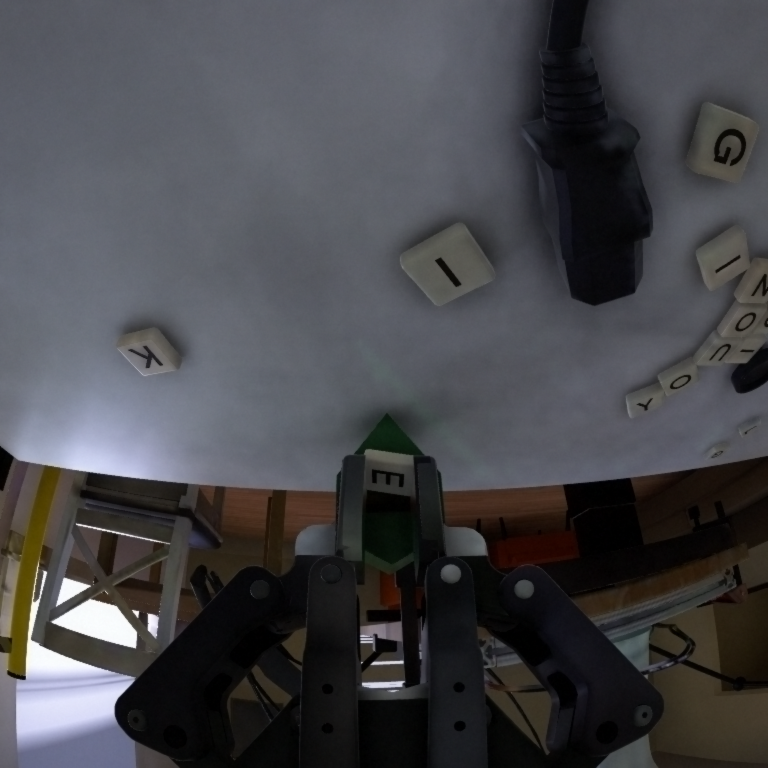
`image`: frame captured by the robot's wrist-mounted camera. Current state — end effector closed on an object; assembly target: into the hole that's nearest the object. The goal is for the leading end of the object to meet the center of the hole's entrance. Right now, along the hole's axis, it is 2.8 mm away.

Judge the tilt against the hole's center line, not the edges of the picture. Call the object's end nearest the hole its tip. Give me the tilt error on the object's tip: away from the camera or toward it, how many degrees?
Toward the camera, 14°

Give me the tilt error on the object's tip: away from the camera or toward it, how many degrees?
Toward the camera, 14°

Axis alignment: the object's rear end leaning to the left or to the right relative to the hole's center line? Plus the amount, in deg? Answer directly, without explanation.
left, 1°

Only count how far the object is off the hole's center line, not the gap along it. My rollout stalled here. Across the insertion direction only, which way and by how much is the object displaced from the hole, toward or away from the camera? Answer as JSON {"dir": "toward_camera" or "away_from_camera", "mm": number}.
{"dir": "away_from_camera", "mm": 4}

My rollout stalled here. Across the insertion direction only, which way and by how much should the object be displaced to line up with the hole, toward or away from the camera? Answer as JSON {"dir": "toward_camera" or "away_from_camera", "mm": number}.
{"dir": "toward_camera", "mm": 4}

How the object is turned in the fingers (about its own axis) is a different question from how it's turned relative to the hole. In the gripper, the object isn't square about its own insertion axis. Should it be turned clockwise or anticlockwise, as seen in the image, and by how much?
anticlockwise, 11°

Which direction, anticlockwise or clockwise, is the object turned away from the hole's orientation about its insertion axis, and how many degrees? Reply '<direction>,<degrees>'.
clockwise,12

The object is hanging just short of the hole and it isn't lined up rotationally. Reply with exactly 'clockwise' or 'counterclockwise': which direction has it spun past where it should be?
clockwise
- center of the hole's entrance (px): (390, 502)
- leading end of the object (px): (390, 489)
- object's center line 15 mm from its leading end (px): (391, 464)
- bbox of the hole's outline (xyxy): [362, 493, 418, 511]
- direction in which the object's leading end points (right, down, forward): [-0.01, 0.76, 0.66]
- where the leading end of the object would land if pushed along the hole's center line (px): (390, 491)
